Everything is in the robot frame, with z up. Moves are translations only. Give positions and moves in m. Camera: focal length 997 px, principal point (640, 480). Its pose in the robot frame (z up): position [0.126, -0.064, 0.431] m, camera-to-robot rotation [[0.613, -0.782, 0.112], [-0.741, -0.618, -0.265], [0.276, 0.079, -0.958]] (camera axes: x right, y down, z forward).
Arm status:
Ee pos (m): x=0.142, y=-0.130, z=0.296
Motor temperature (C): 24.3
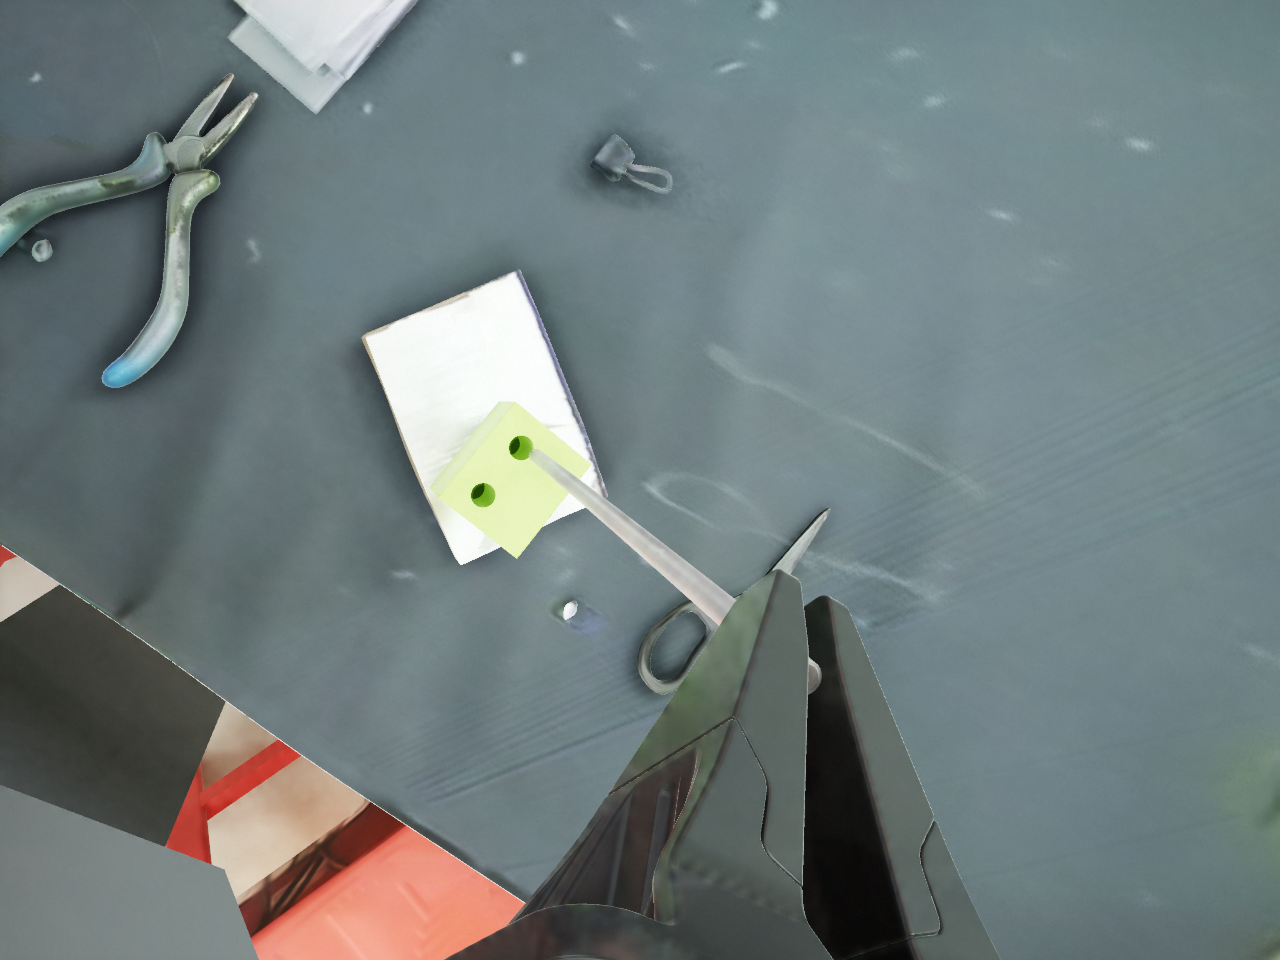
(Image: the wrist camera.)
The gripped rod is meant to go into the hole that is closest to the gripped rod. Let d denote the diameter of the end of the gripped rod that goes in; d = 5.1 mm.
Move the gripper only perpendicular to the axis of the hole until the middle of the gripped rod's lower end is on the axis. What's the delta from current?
x=0.000, y=0.004, z=0.000
